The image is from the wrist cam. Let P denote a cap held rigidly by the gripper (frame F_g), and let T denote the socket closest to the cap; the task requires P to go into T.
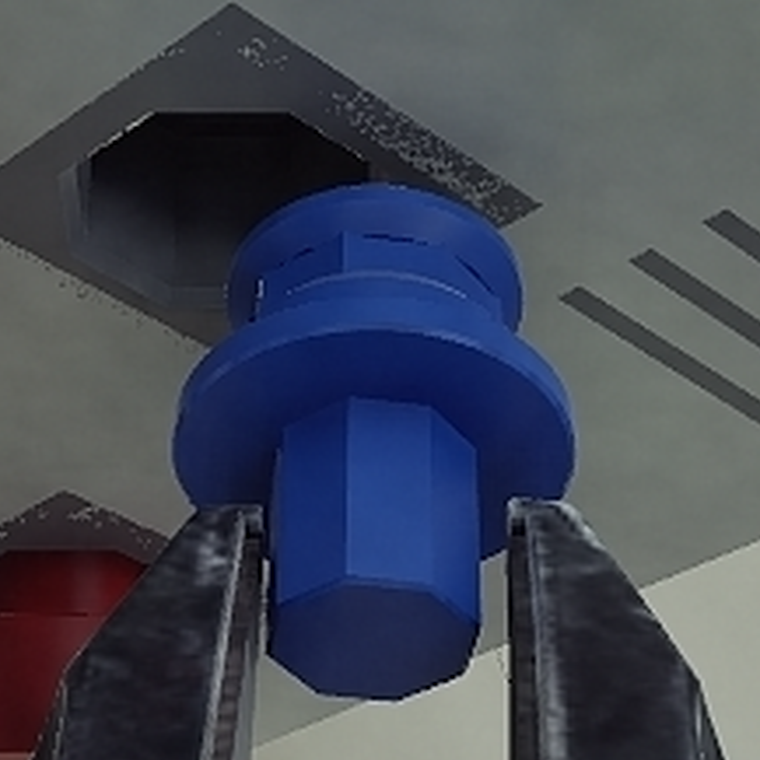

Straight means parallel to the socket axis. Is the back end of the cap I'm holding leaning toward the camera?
Yes.

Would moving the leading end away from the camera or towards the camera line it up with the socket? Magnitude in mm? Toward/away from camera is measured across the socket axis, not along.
2.2 mm away

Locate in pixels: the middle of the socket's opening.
[224, 211]

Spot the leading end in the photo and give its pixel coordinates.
[374, 269]

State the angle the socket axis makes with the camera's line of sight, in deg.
53.2

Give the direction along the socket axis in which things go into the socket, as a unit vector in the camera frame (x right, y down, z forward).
[0.00, -0.84, 0.54]

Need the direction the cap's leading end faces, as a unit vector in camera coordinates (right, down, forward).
[0.03, -0.74, 0.67]

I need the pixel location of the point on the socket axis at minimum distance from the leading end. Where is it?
[222, 289]

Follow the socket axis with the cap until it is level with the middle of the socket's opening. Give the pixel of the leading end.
[373, 190]

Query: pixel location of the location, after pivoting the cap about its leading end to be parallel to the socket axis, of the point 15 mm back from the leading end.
[378, 481]

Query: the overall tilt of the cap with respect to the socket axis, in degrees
9.3
